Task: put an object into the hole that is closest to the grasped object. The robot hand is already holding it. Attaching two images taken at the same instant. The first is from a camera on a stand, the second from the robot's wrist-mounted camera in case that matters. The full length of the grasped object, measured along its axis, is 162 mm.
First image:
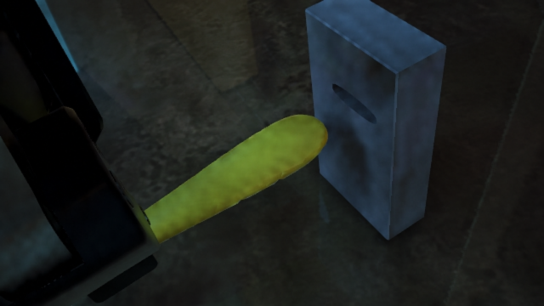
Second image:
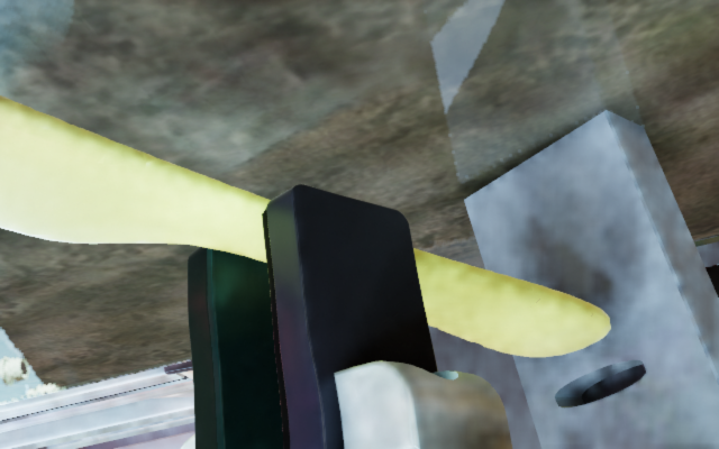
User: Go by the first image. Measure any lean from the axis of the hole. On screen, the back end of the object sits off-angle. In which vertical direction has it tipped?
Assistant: Down

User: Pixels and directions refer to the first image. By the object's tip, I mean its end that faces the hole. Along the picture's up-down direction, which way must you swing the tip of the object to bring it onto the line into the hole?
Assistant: Downward

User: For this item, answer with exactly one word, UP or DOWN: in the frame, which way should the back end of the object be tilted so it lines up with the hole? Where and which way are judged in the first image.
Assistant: UP

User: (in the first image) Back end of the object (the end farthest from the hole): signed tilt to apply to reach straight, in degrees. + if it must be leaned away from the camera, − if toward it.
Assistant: -6°

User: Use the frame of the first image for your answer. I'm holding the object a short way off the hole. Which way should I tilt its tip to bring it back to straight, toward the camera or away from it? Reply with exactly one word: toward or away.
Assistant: away

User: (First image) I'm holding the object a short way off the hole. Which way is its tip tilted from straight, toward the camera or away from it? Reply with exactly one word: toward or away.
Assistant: toward

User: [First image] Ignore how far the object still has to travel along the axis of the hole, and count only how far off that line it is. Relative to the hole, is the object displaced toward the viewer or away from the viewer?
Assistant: Away from the viewer
